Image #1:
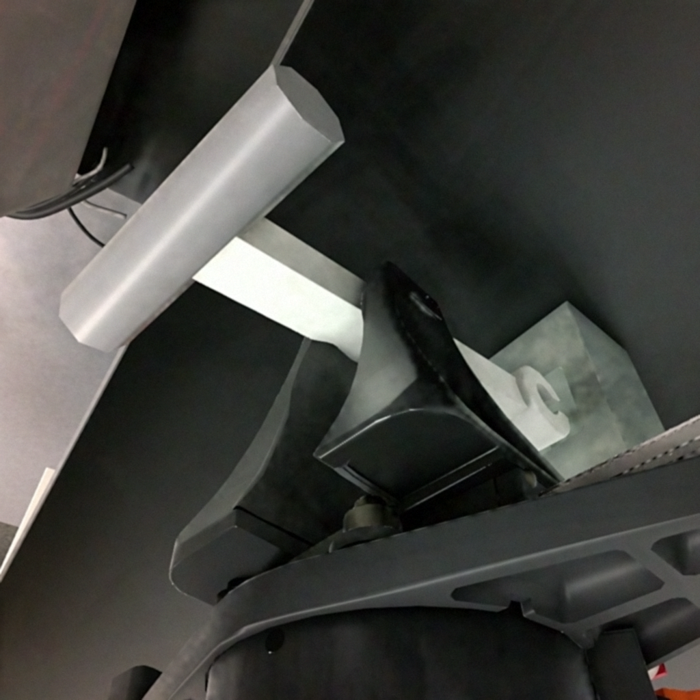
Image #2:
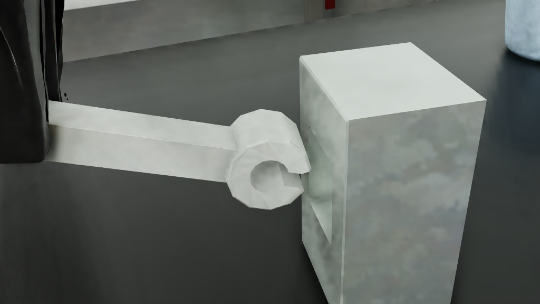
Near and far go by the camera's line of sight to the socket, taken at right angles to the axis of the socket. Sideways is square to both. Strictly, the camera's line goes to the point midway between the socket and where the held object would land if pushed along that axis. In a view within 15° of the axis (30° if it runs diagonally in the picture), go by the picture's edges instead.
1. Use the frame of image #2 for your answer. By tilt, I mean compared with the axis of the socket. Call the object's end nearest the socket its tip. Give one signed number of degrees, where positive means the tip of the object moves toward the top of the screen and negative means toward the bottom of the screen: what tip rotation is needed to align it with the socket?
16
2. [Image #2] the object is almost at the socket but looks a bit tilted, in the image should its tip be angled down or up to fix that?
its tip should be angled up.
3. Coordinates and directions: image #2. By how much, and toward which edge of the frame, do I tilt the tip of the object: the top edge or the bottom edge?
16° toward the top edge
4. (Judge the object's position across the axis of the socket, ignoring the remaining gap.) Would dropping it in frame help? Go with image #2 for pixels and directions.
Yes
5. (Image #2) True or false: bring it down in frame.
True
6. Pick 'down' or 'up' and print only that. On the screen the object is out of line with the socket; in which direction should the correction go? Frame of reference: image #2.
down
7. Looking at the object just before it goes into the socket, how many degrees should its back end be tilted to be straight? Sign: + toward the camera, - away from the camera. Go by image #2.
-5°
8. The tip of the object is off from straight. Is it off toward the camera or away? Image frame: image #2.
away
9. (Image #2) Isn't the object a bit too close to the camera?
Yes
